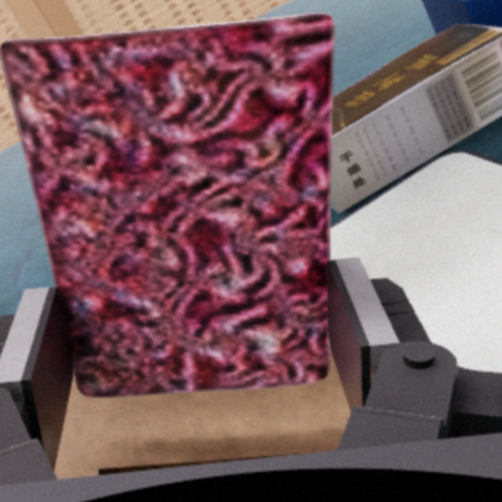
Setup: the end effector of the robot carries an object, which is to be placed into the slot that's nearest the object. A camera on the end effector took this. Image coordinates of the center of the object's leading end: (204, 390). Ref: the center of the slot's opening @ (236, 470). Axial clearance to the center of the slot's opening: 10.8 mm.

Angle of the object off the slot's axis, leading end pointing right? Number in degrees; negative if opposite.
0.7
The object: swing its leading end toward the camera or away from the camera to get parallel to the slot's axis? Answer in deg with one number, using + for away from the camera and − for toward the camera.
-1.0
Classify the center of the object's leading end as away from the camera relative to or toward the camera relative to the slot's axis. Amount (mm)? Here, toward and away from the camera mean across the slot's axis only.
away, 14.2 mm
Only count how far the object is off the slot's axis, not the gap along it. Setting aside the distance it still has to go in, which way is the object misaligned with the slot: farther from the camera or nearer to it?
Farther
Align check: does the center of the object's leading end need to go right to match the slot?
yes
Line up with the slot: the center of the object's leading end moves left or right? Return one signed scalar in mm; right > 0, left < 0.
5.5
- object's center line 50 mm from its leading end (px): (185, 210)
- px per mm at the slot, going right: 4.6
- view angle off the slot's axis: 38.1°
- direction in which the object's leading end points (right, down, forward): [0.06, 0.82, 0.58]
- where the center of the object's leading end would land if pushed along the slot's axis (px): (207, 422)
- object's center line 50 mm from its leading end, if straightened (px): (188, 207)
